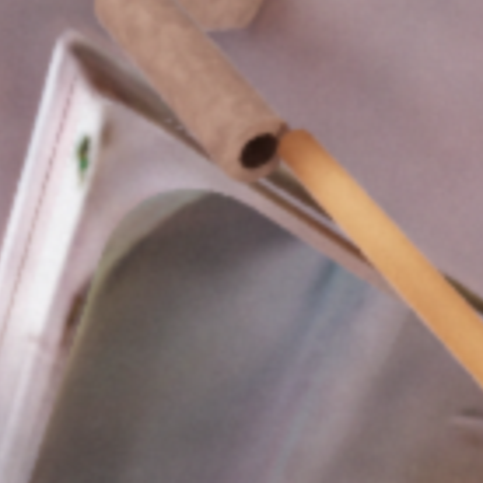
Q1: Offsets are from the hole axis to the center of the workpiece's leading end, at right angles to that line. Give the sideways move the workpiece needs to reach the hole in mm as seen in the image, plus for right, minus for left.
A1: -5.5 mm
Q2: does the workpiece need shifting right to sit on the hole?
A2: no
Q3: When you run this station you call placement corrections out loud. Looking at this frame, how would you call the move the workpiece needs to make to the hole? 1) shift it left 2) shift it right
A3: 1
